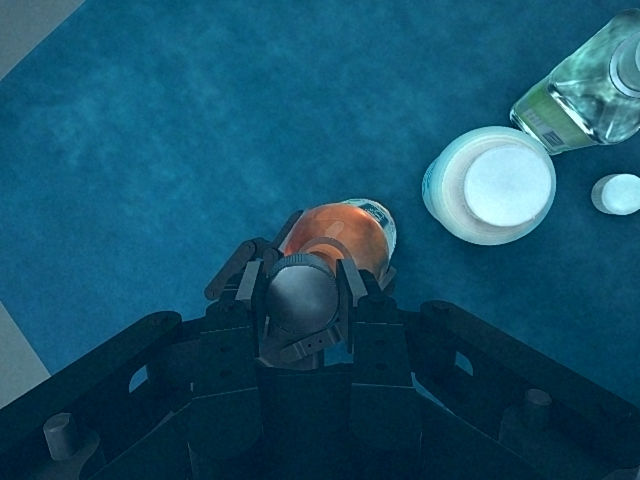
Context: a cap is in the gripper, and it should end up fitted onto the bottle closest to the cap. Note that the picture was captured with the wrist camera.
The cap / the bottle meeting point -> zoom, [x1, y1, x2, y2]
[230, 210, 370, 350]
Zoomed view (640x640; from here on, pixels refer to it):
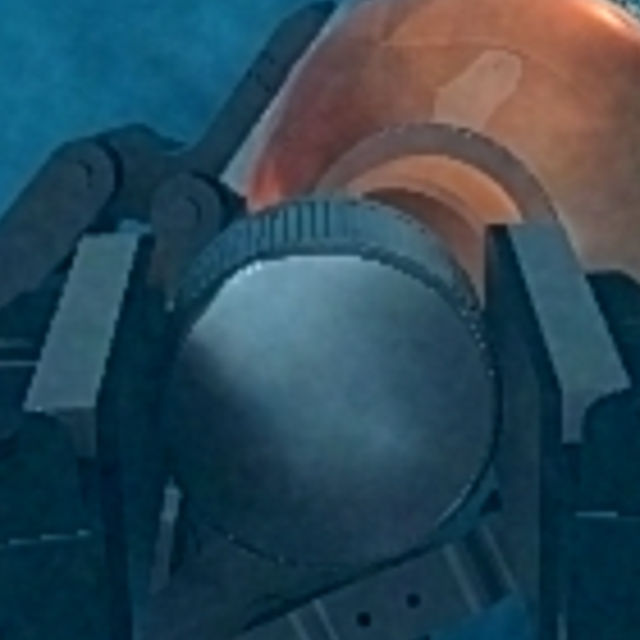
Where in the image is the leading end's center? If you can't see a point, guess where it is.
(327, 350)
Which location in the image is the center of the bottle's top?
(395, 288)
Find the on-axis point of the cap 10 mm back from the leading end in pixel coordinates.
(328, 384)
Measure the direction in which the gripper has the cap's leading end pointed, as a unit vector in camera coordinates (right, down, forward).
[-0.06, -0.19, 0.98]
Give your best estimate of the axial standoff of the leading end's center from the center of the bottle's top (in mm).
29.2 mm
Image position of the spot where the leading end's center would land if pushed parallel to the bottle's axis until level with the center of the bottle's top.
(396, 287)
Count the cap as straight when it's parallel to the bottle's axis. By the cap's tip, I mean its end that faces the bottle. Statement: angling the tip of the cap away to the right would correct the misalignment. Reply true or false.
true
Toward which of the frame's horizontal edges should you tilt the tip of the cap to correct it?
Toward the bottom edge
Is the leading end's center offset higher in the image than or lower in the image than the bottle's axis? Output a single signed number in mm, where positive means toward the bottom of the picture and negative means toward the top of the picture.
-0.1
